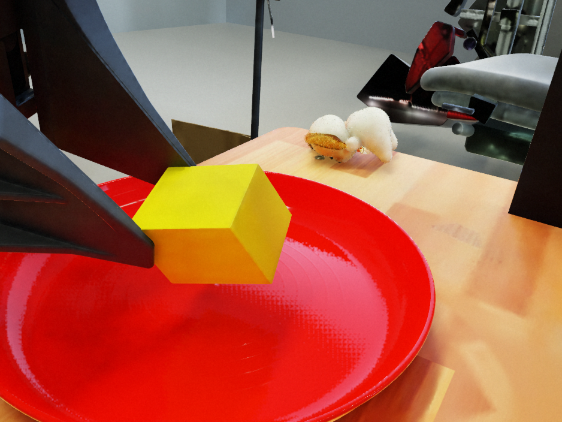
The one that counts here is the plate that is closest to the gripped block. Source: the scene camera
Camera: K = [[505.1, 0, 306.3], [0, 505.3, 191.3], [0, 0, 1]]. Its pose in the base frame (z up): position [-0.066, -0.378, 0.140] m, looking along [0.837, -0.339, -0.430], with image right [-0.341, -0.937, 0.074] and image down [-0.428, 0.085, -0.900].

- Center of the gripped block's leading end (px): [234, 247]
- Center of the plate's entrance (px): [215, 253]
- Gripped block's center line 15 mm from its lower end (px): [225, 217]
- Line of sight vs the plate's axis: 57°
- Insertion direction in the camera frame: [-0.07, 0.90, 0.43]
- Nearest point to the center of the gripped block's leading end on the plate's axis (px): [215, 232]
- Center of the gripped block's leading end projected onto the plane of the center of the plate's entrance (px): [234, 269]
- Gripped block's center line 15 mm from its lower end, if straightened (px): [235, 214]

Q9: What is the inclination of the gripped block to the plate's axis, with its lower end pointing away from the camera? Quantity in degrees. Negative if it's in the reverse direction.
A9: 7

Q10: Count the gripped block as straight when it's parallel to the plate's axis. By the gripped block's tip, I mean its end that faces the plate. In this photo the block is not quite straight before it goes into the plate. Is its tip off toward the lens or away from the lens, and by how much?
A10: Away from the lens, 7°

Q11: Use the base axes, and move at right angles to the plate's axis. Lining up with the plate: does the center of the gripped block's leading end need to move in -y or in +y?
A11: +y

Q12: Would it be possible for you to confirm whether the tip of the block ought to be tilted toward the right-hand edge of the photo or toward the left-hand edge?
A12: It ought to be tilted toward the left-hand edge.

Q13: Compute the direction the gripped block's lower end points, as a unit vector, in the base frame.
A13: [0.07, -0.26, -0.96]

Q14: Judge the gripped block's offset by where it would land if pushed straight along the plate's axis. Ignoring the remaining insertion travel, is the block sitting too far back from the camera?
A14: No.

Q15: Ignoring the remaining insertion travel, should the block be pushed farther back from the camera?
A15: Yes.

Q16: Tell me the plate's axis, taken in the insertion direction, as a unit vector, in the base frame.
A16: [0.00, 0.00, -1.00]

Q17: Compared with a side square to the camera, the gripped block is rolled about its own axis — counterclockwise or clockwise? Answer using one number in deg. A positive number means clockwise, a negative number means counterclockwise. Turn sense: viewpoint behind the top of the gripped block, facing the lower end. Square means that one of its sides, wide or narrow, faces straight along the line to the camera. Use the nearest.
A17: 26

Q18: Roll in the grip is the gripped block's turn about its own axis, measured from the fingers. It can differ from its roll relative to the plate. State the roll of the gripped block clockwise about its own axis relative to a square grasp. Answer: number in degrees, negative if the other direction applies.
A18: -6

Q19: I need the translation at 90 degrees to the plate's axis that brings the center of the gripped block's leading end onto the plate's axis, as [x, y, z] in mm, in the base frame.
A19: [13.3, 5.0, 0.0]
